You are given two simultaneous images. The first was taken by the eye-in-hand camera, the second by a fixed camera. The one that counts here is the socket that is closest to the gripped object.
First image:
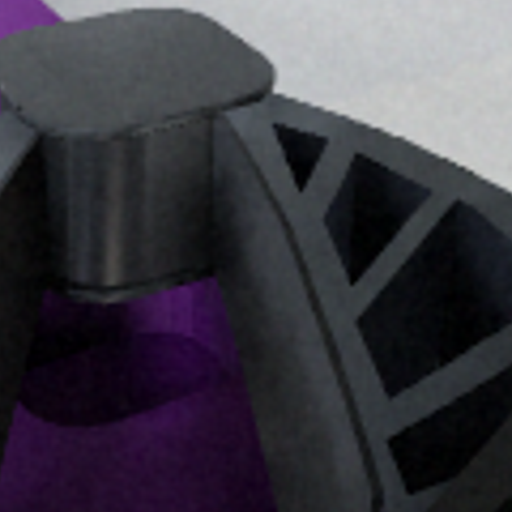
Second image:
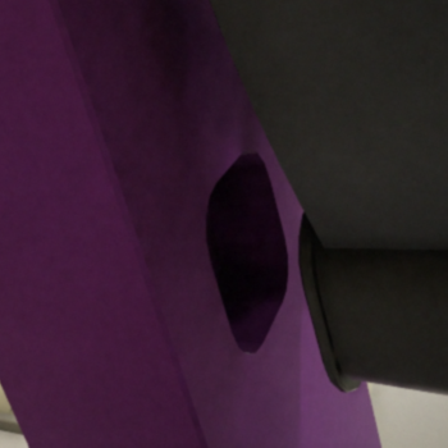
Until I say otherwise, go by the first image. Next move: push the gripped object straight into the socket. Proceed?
Not yet. Tilt the gripped object's tail end 4° left, pivoting on its leading end. Shift the gripped object 3 mm left and 3 mm towards the camera. Then push it straight in.

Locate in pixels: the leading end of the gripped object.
[131, 232]

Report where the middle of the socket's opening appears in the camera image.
[116, 333]

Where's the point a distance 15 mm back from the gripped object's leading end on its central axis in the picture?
[127, 112]

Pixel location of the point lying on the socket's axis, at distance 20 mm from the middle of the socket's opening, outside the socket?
[96, 188]

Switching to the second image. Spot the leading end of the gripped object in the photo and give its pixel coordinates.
[335, 269]

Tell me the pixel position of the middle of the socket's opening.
[252, 247]

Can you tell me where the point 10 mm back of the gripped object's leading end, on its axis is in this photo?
[423, 272]

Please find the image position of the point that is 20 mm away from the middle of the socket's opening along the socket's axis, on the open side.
[405, 245]

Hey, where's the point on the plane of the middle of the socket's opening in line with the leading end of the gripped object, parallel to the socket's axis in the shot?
[246, 268]

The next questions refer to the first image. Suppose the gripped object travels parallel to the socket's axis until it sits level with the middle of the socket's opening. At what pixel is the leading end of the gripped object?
[141, 317]

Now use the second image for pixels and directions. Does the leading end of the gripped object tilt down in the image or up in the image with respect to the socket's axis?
Up

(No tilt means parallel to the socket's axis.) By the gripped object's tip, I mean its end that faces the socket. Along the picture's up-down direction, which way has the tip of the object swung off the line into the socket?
Upward

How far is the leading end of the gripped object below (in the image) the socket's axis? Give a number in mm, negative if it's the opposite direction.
3

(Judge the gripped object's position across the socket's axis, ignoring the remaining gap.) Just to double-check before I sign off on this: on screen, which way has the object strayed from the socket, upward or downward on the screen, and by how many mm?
Downward, 3 mm
